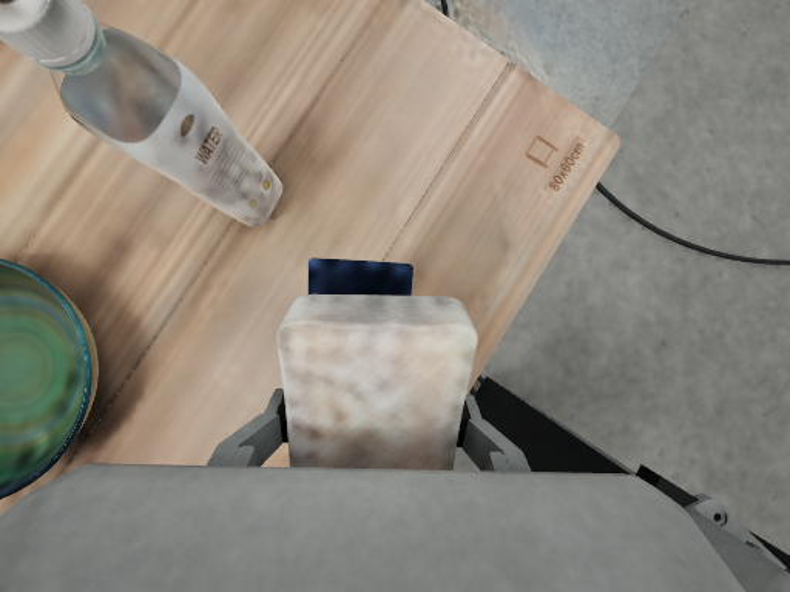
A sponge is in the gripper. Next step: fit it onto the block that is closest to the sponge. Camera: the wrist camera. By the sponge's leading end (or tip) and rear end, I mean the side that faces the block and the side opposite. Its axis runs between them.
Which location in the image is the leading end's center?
[374, 399]

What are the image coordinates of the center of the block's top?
[358, 366]

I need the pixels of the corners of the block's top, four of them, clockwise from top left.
[307, 257], [413, 261], [408, 475], [300, 475]

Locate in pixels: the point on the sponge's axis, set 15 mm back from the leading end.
[373, 423]

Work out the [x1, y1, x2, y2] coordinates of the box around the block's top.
[300, 257, 413, 475]

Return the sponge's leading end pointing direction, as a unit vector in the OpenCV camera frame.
[-0.04, -0.43, 0.90]

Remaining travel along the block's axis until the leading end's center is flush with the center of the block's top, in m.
Hard to tell from nearly end-on: roughly 0.0240 to 0.0450 m. A look from the side would settle it.

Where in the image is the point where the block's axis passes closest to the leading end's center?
[354, 379]

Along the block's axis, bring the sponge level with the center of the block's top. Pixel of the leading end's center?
[374, 384]

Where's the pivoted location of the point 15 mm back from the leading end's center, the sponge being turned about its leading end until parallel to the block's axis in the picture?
[374, 410]

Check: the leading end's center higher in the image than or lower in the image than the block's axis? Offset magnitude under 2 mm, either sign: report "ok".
Lower

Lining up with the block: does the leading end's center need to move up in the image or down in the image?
Up

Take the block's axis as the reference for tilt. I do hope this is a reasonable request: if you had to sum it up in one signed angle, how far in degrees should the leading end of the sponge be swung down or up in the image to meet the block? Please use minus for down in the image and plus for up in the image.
-26°

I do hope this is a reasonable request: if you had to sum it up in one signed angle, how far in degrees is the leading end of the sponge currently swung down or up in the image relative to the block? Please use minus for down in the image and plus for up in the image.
+26°

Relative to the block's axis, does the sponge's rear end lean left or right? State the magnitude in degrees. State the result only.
Left, 1°

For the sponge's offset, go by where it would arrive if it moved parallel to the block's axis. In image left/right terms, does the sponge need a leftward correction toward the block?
Yes

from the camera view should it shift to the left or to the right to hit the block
to the left

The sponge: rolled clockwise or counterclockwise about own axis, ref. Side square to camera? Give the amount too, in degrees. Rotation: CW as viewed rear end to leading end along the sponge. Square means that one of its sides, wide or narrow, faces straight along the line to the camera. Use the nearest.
0°
